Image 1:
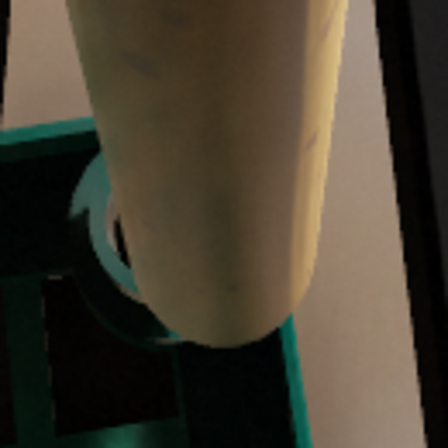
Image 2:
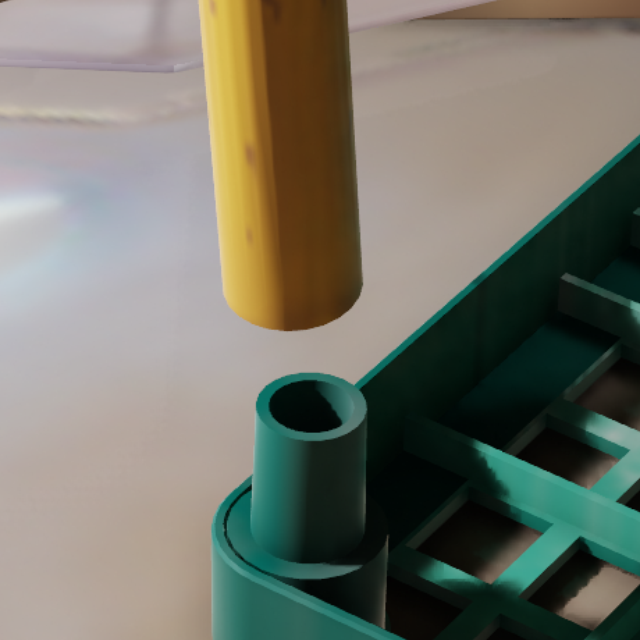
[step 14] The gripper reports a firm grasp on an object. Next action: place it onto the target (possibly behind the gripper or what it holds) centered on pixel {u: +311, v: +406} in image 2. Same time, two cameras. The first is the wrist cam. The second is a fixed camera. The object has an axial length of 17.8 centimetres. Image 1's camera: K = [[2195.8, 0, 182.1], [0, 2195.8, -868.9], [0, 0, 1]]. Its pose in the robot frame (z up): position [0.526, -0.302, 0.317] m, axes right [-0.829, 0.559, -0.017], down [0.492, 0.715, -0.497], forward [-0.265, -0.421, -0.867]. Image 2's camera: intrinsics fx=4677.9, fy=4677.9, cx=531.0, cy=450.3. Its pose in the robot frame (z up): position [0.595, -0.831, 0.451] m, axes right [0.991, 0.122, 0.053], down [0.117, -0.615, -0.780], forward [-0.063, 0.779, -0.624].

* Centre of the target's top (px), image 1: (158, 217)
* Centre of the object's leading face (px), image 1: (222, 241)
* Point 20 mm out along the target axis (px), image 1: (153, 204)
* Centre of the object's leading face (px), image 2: (292, 283)
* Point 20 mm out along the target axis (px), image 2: (314, 292)
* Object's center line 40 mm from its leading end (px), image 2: (277, 60)
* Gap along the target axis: 16 mm
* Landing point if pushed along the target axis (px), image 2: (290, 374)
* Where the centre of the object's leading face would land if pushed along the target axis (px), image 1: (222, 249)
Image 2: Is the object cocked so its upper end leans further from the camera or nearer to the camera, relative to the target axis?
Nearer
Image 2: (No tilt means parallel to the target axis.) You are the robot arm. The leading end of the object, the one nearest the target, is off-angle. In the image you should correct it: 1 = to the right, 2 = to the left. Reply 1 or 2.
2
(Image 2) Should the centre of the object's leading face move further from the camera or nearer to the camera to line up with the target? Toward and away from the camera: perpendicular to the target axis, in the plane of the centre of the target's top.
Nearer
